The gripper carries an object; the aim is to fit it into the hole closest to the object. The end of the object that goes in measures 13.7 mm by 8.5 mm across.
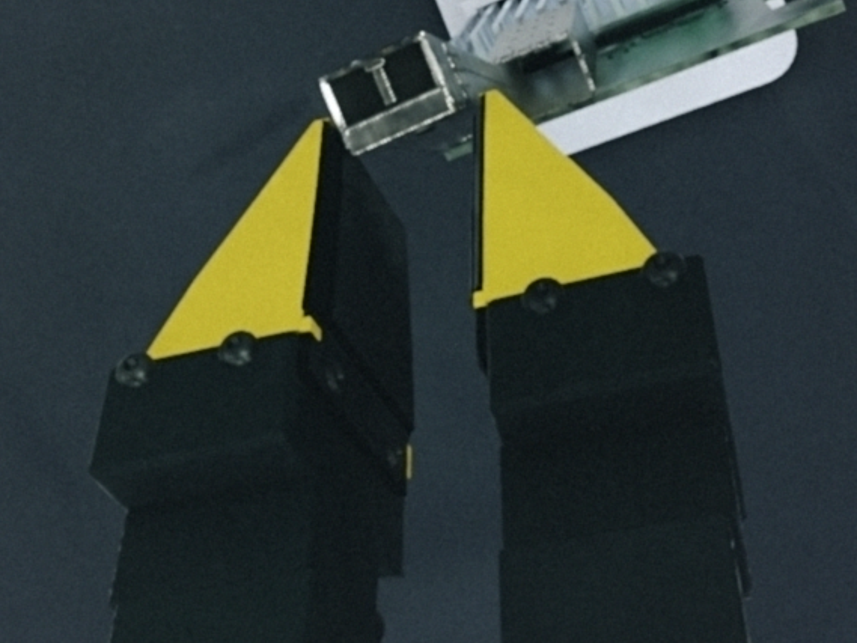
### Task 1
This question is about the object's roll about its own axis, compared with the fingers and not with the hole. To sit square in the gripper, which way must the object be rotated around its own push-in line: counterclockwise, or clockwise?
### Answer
It must be rotated clockwise, by 11 degrees.

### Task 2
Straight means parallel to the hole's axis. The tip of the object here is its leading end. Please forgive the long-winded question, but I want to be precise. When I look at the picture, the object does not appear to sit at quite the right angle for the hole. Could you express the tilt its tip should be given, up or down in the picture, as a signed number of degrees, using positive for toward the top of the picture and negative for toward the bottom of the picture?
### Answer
+13°

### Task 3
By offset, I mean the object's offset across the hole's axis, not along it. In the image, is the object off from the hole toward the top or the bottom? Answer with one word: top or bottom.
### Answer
bottom

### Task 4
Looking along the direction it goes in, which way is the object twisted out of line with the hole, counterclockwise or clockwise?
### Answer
It's twisted 3° counterclockwise out of line.

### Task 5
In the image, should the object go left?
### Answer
No

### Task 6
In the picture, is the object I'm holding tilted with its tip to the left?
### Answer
No
